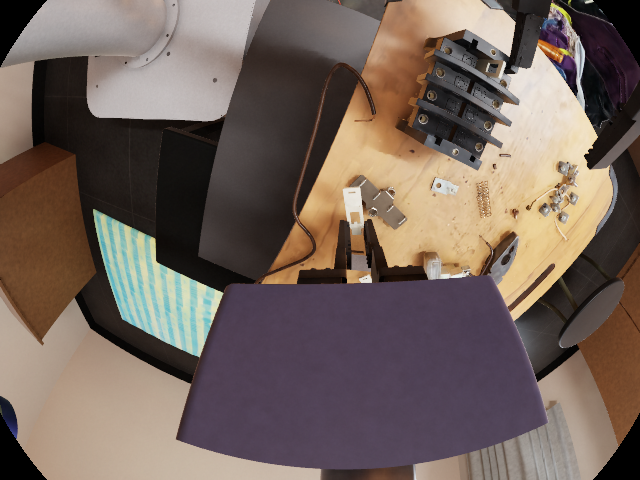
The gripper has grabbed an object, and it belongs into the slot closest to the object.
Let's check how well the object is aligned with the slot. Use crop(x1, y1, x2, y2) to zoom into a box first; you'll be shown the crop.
crop(320, 170, 420, 270)
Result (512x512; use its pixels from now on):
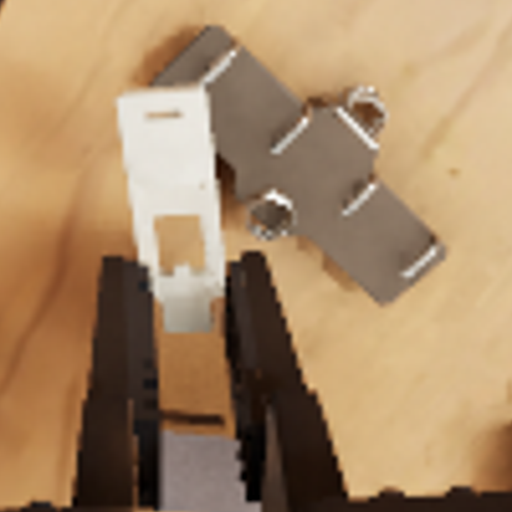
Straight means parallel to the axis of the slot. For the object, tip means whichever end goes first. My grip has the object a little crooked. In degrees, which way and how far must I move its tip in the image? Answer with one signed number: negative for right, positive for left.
13°
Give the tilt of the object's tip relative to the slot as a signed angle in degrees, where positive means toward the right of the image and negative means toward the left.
+13°
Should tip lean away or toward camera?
toward
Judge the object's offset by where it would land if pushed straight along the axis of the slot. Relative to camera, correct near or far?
Near
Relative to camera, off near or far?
Far
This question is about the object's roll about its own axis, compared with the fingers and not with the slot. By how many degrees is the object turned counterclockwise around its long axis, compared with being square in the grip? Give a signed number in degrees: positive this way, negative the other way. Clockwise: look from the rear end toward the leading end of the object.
-8
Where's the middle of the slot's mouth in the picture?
(182, 417)
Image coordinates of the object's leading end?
(189, 328)
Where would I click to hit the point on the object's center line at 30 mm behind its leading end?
(167, 150)
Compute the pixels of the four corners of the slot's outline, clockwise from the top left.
(140, 407), (223, 415), (224, 427), (140, 419)
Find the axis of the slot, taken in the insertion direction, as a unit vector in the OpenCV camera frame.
[-0.06, 0.83, 0.55]
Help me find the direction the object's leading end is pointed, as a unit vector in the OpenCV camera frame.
[0.18, 0.82, 0.54]
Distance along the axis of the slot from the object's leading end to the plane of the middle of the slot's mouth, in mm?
13 mm
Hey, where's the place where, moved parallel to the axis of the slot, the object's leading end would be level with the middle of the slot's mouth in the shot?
(178, 396)
